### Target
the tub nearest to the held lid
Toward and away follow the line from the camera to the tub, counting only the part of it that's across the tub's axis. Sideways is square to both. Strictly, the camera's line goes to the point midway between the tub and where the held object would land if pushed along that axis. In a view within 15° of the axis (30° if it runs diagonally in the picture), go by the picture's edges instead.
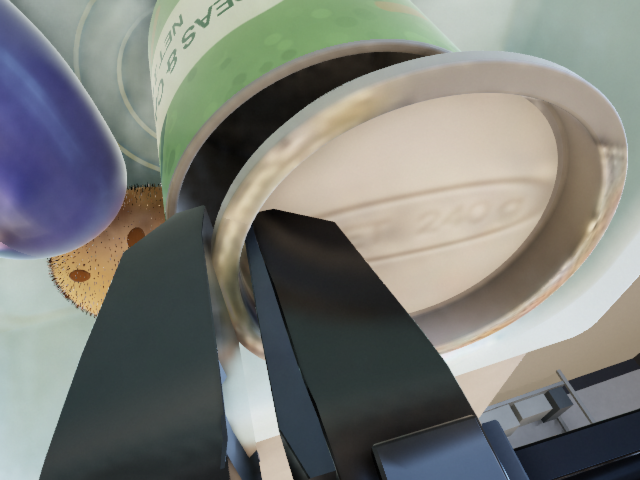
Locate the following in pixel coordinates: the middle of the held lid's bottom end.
(400, 222)
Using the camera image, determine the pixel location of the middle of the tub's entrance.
(346, 209)
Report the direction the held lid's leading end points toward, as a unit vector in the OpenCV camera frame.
[-0.21, -0.68, 0.70]
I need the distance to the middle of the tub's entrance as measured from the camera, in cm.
8.2 cm
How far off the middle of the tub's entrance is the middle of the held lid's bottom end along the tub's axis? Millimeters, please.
7.7 mm
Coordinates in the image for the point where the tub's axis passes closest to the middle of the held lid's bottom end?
(361, 240)
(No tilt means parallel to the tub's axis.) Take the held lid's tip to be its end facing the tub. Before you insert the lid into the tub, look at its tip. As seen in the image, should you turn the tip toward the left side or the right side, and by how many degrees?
The left side, 2 degrees
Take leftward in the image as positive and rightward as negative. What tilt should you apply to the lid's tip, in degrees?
2°
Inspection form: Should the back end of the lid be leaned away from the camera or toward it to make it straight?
The back end should be leaned 7° away from the camera.
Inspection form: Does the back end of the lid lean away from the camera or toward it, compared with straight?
The back end leans 7° toward the camera.
